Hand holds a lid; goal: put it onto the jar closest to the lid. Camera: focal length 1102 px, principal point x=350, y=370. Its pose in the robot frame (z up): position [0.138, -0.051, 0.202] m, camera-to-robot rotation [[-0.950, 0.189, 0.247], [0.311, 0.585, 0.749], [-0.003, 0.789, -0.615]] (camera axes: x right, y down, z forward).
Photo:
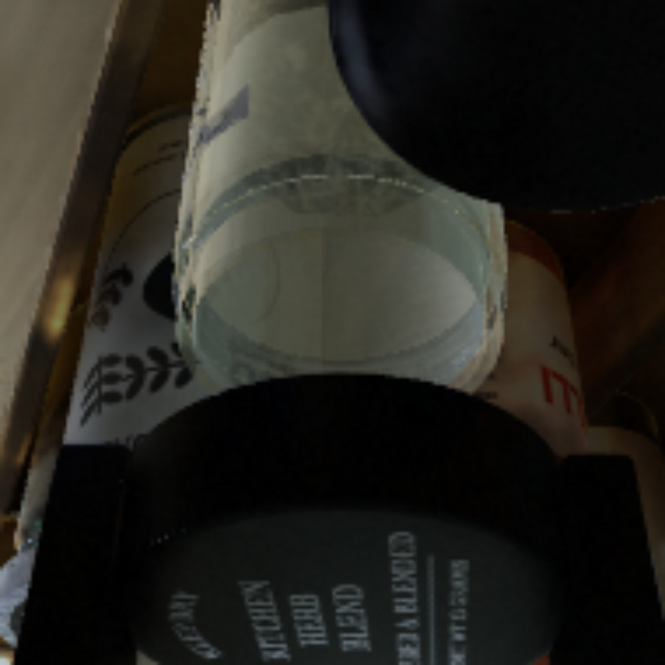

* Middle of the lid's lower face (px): x=344, y=504
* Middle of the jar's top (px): x=339, y=342
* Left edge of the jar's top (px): x=176, y=341
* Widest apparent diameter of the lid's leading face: 444 px
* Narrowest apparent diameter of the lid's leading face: 231 px
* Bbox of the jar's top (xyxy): [178, 227, 501, 434]
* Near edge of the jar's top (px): x=340, y=225
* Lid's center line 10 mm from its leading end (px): x=343, y=586
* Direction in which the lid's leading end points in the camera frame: [0.00, -0.79, 0.61]
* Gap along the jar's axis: 30.7 mm
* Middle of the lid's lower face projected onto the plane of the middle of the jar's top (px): x=345, y=299
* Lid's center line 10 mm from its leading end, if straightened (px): x=343, y=585
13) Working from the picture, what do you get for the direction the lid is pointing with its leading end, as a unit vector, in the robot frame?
[0.00, 0.00, -1.00]
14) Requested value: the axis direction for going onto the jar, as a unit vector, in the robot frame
[0.00, 0.00, -1.00]
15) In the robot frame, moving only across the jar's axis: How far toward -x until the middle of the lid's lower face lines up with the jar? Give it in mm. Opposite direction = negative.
-3.5
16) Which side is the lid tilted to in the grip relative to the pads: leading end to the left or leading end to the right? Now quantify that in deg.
0°
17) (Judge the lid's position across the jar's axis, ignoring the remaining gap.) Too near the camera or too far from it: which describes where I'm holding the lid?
Too near the camera.
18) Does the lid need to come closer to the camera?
No.
